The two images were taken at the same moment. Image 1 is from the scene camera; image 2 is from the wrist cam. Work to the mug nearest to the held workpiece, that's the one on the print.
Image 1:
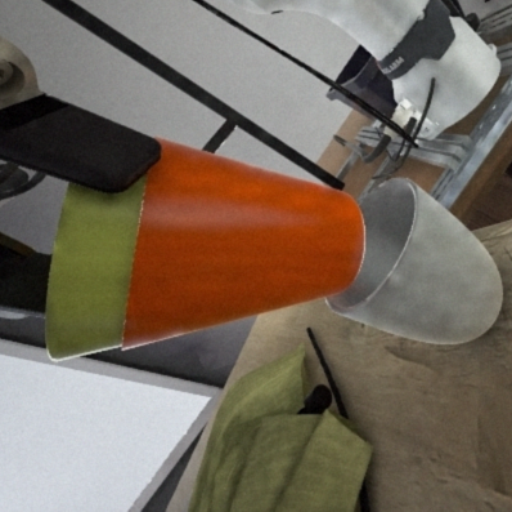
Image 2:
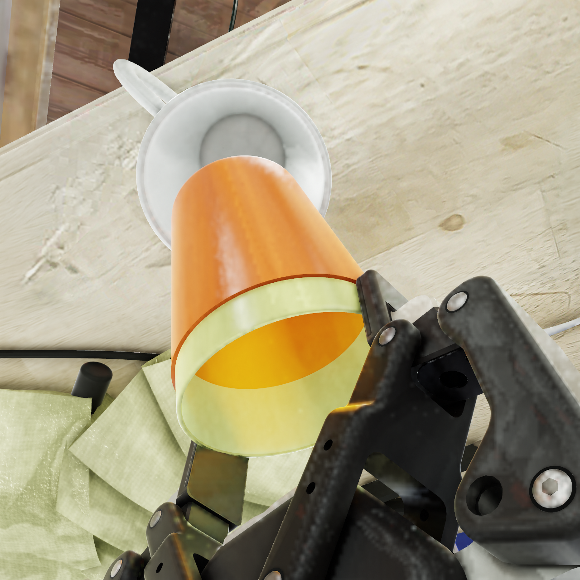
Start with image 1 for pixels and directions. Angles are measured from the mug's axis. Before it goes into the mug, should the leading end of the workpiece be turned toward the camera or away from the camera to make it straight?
toward
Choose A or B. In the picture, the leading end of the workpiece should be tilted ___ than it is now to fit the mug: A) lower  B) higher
A
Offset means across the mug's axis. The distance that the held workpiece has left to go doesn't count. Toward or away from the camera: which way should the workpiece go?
Away from the camera
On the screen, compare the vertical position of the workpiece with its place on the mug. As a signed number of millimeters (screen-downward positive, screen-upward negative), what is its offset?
+9.9 mm
